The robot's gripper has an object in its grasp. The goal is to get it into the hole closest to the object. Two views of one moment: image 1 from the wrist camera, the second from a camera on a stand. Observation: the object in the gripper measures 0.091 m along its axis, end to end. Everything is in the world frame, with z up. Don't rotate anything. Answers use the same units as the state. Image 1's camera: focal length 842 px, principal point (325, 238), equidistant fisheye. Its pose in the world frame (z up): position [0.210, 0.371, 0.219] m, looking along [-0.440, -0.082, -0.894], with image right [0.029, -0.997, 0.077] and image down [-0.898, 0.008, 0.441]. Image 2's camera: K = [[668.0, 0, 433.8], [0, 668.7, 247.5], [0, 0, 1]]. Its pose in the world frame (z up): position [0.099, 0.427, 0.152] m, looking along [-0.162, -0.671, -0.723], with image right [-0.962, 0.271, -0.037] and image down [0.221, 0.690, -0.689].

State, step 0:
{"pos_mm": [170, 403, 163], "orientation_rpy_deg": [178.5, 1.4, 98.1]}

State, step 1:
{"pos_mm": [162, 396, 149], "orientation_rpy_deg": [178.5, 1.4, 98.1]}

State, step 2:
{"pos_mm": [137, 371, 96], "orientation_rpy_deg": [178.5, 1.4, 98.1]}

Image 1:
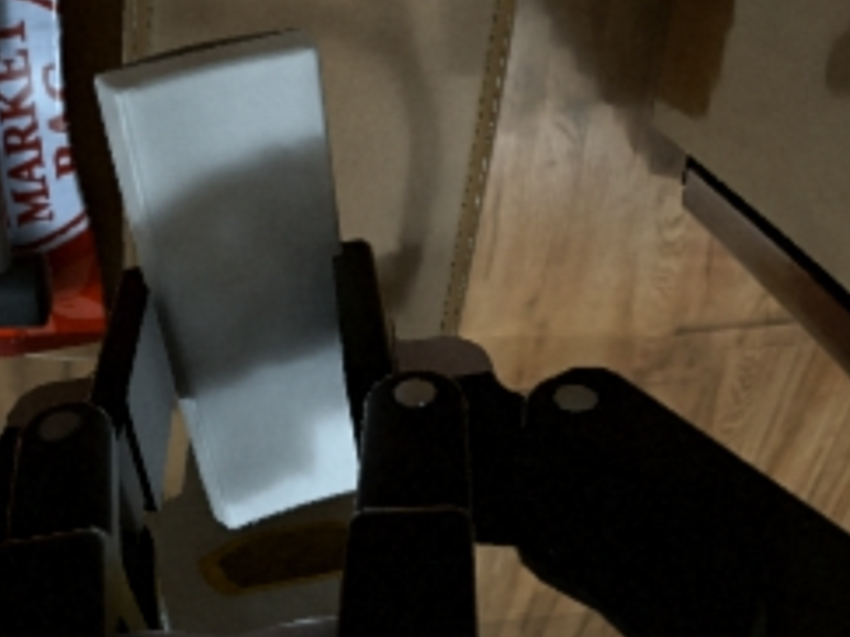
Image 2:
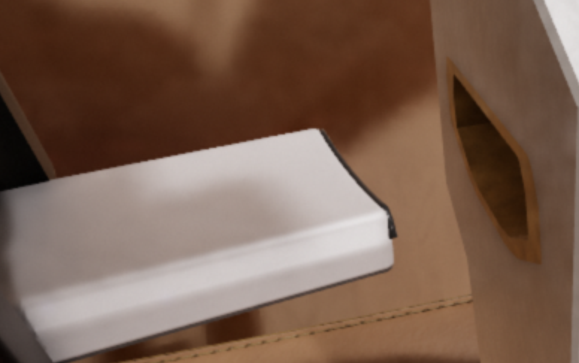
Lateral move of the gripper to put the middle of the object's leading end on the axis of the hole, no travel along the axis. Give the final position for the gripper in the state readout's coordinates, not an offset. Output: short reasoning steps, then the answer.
Now at [137, 371, 96]
Move by [0, -3, -1]
x: 137 + 0 = 137
y: 371 - 3 = 368
z: 96 - 1 = 95
Answer: [137, 368, 95]
